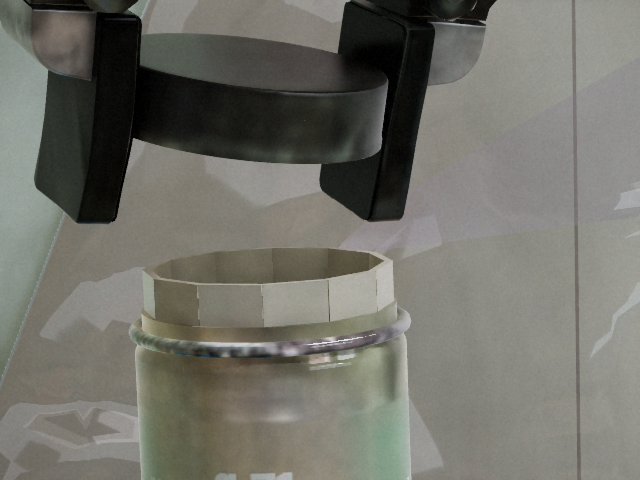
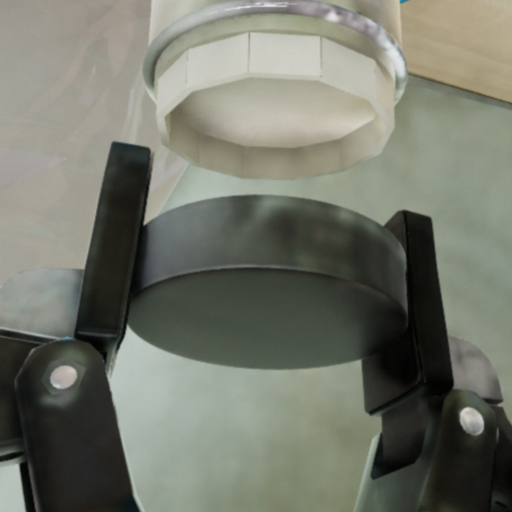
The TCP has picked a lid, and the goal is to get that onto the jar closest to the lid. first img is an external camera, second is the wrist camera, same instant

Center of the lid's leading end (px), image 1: (240, 129)
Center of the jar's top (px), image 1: (267, 265)
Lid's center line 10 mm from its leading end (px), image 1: (247, 74)
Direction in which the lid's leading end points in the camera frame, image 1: [-0.12, 0.96, 0.25]
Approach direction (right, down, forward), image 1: [0.04, 0.99, 0.14]
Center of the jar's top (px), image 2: (275, 135)
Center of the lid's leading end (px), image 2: (269, 266)
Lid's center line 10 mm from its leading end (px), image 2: (266, 316)
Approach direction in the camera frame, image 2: [0.00, -0.96, 0.28]
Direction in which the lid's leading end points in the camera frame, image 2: [0.02, -0.89, 0.46]
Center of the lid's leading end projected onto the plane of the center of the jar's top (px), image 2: (270, 149)
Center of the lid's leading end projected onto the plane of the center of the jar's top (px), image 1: (246, 261)
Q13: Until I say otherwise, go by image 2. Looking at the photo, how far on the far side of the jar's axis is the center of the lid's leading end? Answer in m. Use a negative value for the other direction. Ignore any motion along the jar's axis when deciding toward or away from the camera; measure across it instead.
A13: 0.006
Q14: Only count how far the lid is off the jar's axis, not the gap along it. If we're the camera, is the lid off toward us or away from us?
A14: away from us
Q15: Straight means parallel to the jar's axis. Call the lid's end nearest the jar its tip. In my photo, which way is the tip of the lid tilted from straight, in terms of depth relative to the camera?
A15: Away from the camera
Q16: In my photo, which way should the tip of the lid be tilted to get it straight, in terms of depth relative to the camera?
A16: Toward the camera
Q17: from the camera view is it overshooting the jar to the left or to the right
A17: to the left
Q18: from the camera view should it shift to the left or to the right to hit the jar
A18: to the right
